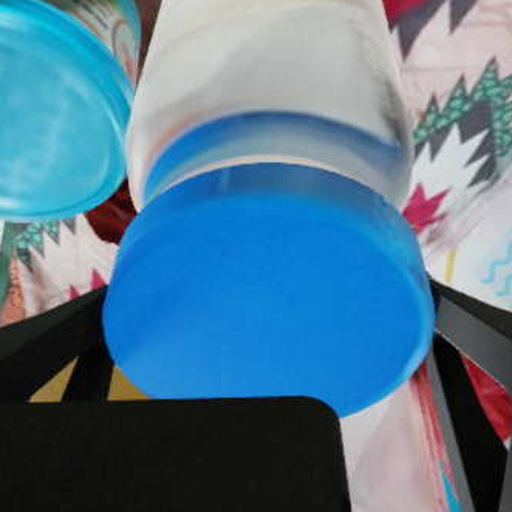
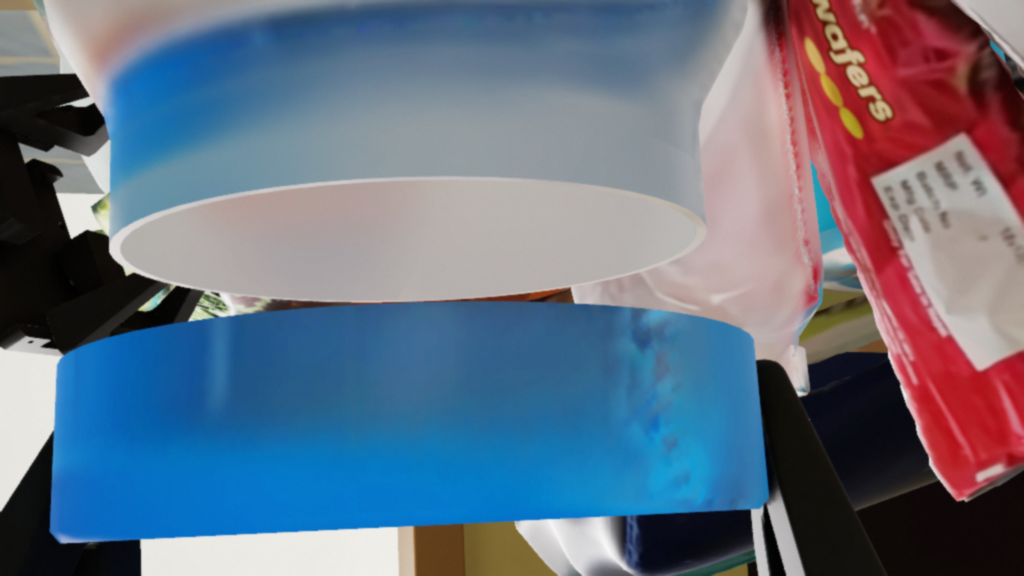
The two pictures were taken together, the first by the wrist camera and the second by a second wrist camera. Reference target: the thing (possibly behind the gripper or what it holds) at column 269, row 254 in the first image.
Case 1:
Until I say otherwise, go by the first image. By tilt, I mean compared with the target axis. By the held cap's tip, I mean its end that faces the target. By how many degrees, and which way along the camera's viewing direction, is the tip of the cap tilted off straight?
2° away from the camera
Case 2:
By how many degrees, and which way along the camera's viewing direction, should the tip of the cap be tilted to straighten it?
2° toward the camera
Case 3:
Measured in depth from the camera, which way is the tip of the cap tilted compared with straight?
Away from the camera
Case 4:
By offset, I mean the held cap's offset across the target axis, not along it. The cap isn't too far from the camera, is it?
No, it isn't.
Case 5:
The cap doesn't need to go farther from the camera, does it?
Yes, it does.
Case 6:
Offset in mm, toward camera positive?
6 mm
